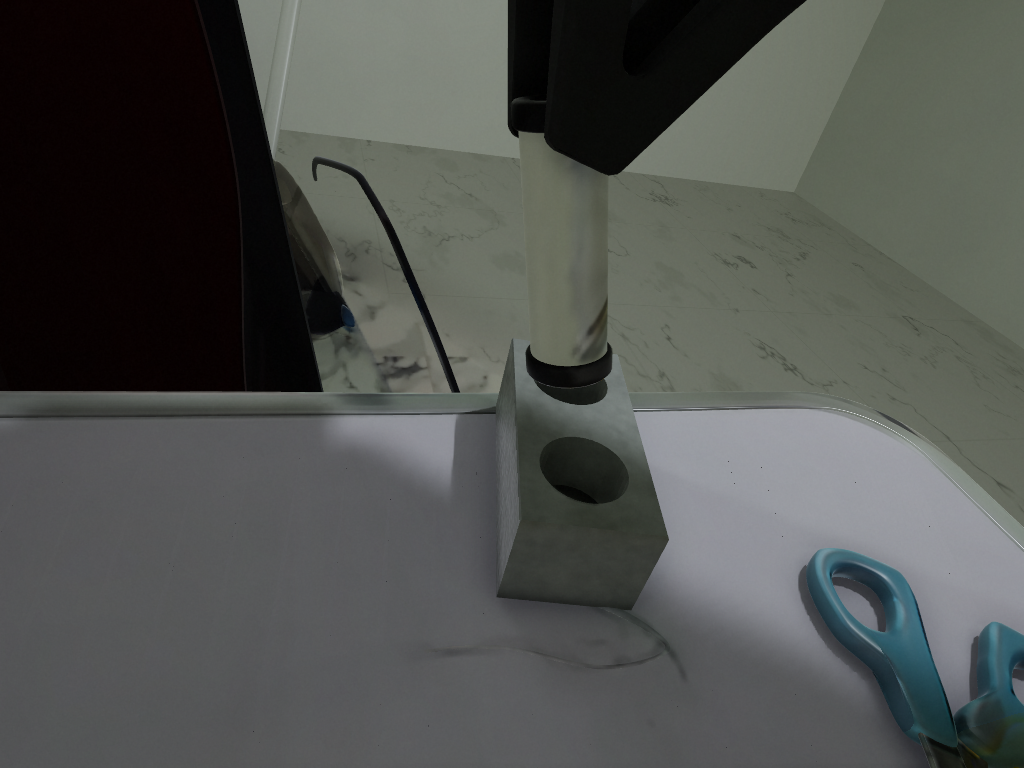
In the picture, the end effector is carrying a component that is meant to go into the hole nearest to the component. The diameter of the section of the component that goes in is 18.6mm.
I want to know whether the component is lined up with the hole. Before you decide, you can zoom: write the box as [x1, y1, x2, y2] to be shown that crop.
[210, 20, 760, 570]
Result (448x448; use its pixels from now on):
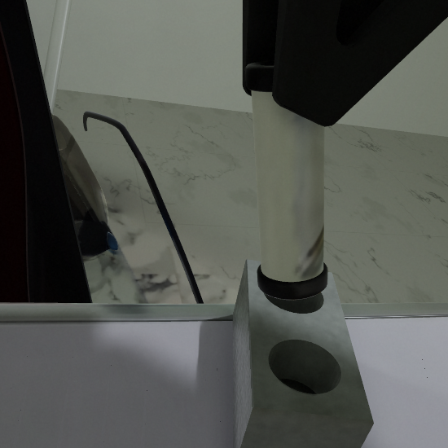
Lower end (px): [292, 283]
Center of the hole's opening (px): [304, 365]
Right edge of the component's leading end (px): [327, 286]
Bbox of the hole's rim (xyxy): [268, 339, 341, 394]
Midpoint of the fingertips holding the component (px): [283, 108]
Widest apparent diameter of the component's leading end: 70 px
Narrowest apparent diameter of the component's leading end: 33 px
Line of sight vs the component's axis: 62°
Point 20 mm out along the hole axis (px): [324, 314]
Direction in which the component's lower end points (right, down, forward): [0.06, 0.87, 0.49]
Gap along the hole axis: 27.7 mm
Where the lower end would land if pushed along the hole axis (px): [269, 357]
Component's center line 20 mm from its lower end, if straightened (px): [313, 218]
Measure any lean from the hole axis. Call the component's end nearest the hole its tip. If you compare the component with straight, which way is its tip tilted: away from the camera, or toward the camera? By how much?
Toward the camera, 3 degrees
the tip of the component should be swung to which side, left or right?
left
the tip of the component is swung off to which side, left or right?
right
